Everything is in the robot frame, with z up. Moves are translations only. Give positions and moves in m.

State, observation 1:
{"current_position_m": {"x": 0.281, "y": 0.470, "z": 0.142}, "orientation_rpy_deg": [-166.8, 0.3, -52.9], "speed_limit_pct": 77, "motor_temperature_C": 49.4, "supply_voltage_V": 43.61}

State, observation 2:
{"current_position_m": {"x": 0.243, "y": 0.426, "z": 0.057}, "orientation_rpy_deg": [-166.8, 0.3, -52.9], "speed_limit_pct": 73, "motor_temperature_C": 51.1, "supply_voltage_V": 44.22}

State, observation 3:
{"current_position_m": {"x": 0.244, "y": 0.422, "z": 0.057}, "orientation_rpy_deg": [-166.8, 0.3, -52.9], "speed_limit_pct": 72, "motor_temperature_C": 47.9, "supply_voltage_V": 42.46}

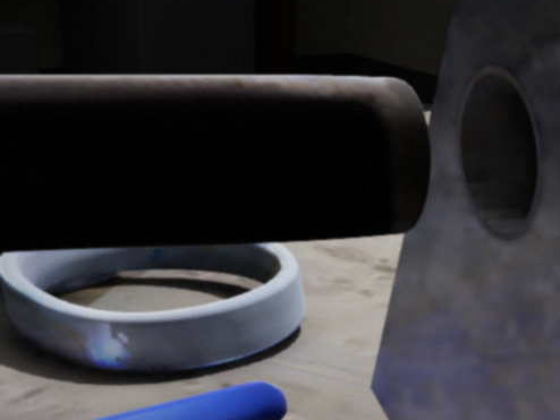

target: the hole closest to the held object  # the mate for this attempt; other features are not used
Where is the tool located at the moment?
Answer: {"x": 0.244, "y": 0.422, "z": 0.057}

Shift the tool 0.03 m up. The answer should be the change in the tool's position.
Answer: {"x": 0.000, "y": 0.000, "z": 0.030}

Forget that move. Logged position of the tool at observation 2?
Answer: {"x": 0.243, "y": 0.426, "z": 0.057}
